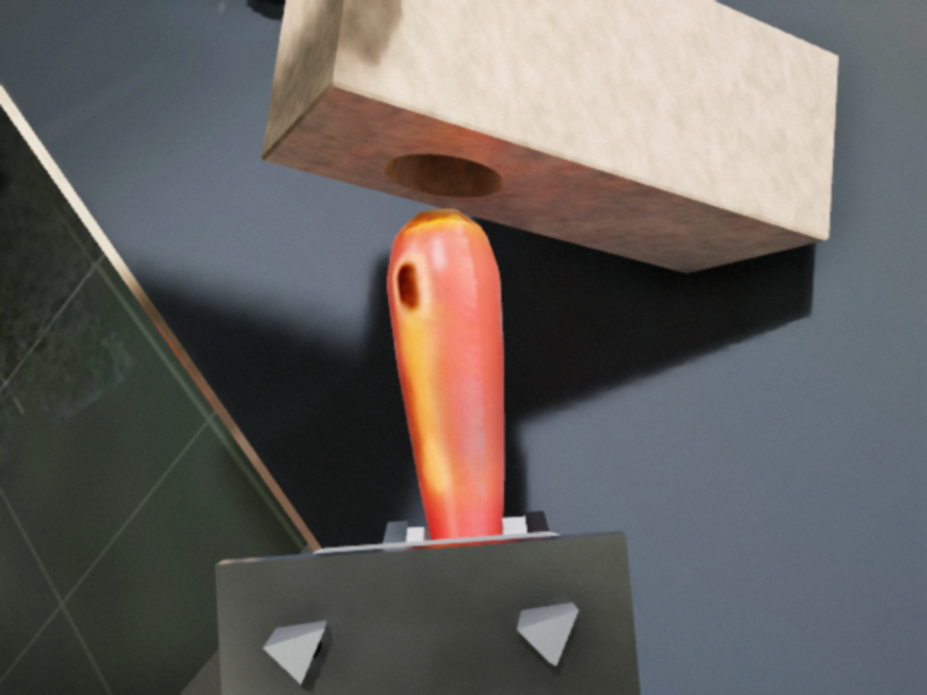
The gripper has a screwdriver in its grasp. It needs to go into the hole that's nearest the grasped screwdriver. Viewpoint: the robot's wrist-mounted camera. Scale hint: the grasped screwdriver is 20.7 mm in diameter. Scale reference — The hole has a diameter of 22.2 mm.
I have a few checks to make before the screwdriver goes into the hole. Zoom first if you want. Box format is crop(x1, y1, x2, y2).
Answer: crop(110, 50, 660, 600)
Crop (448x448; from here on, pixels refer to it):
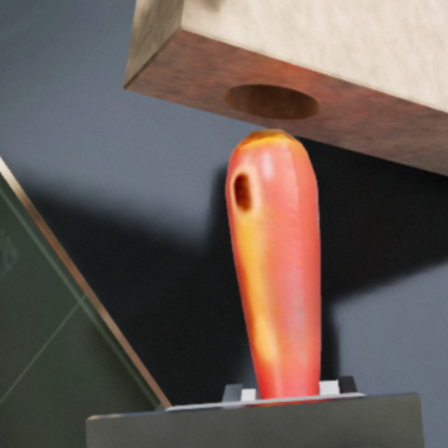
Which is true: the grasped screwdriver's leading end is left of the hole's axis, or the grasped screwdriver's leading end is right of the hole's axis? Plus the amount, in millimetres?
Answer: Left, 0.5 mm
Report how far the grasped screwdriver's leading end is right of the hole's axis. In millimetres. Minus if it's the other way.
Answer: -0.5
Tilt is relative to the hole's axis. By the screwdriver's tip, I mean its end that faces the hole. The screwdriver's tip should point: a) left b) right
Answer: b
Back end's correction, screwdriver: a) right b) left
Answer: b
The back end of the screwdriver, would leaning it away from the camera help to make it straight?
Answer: No
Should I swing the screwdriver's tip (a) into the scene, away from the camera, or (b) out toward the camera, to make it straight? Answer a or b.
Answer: a
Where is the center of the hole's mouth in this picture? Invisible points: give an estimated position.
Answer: [271, 103]
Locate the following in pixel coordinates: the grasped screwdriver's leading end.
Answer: [266, 132]
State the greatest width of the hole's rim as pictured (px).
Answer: 98 px
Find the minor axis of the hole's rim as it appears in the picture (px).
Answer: 33 px
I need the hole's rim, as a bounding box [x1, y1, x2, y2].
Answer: [223, 84, 320, 119]
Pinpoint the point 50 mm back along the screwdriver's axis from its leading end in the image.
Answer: [286, 353]
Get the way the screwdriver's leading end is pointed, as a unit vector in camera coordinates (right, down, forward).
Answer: [-0.09, -1.00, 0.03]
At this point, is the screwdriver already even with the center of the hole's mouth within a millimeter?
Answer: No
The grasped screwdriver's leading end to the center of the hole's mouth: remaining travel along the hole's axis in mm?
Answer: 6.7 mm
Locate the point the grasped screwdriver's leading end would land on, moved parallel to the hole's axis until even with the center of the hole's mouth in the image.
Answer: [269, 103]
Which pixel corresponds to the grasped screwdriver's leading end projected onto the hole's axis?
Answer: [268, 131]
